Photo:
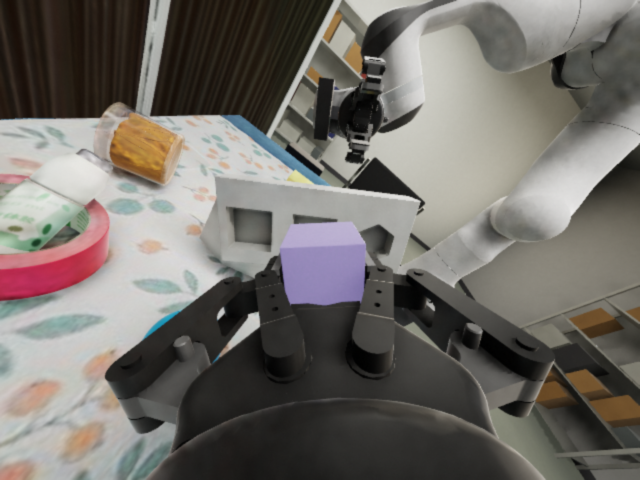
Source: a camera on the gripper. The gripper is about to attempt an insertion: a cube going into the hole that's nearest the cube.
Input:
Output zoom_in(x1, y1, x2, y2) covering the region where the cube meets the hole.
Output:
zoom_in(240, 150, 400, 310)
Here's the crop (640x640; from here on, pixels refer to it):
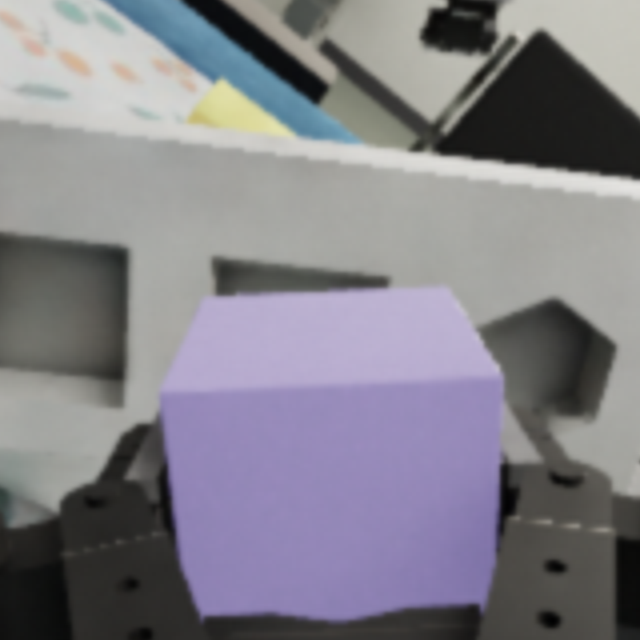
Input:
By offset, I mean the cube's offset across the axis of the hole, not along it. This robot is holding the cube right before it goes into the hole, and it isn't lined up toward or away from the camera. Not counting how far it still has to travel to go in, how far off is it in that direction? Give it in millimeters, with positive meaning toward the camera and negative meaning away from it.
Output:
+12.5 mm
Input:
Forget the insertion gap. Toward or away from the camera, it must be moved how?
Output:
Away from the camera
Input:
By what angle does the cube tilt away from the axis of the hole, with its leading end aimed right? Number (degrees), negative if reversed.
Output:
0
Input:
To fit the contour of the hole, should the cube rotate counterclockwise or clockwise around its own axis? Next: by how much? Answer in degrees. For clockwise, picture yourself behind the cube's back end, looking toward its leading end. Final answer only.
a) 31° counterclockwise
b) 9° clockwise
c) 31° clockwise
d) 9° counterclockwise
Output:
b
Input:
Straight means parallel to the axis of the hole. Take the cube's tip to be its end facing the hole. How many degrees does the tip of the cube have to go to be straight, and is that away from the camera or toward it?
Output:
2°, toward the camera
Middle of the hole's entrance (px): (291, 349)
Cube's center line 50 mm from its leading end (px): (337, 532)
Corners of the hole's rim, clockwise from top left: (211, 256), (390, 277), (364, 434), (199, 417)
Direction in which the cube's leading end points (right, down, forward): [-0.01, -0.35, 0.94]
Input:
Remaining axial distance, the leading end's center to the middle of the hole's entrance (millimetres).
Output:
Unclear at this size: about 42 to 66 mm. A closer look would settle it.
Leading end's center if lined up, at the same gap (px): (286, 453)
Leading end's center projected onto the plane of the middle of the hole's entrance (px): (324, 309)
